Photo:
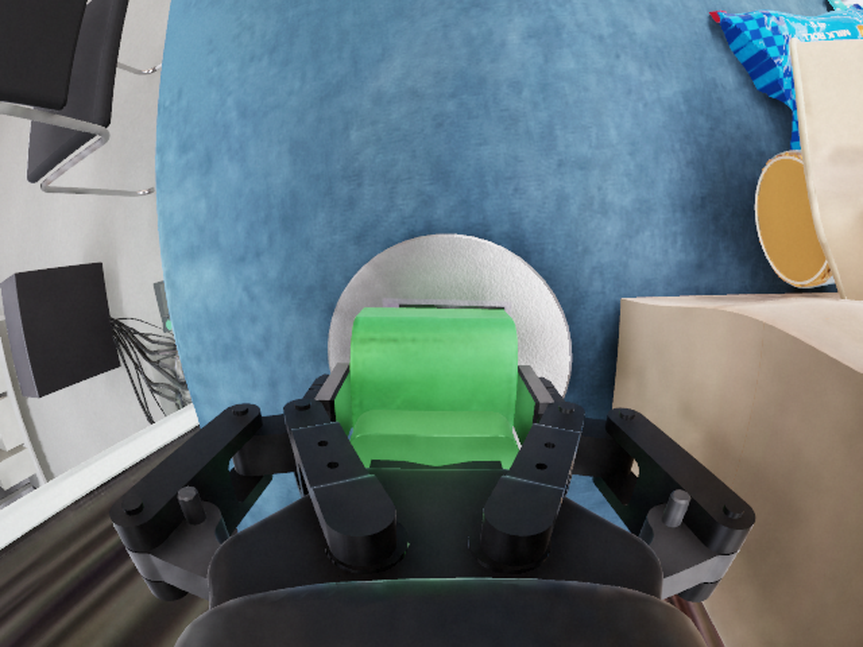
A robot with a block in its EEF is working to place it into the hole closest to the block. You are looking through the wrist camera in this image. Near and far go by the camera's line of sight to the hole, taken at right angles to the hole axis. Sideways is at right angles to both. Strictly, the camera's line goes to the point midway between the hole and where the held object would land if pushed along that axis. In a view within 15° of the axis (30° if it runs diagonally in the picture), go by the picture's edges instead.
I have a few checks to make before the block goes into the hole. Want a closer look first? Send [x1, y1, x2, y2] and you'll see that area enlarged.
[290, 200, 580, 490]
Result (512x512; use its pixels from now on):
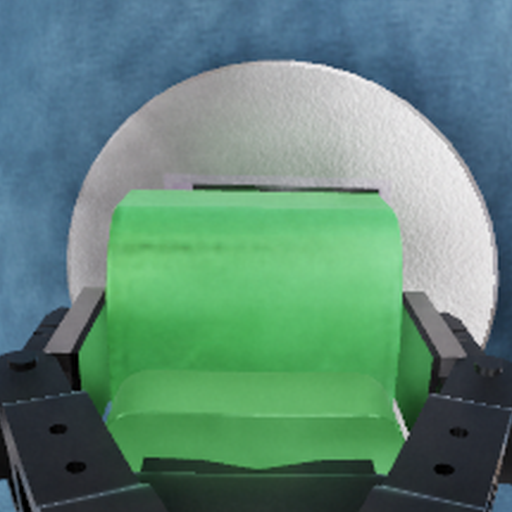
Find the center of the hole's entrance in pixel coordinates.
(274, 287)
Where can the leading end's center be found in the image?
(252, 308)
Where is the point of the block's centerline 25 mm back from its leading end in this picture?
(252, 346)
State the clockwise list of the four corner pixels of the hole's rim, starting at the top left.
(172, 183), (381, 188), (371, 386), (177, 373)
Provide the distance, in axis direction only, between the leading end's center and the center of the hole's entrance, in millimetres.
34
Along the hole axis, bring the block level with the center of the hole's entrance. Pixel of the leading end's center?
(270, 273)
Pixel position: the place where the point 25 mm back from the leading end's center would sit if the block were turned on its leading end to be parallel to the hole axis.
(234, 343)
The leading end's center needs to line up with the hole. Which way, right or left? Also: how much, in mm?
3 mm right
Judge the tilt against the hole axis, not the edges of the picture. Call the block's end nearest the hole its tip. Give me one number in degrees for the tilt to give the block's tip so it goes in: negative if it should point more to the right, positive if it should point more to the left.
-9.3°
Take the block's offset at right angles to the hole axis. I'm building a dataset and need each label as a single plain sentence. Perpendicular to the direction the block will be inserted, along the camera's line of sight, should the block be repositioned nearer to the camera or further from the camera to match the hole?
It should be repositioned further from the camera.
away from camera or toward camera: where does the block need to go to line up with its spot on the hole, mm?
away from camera, 3 mm
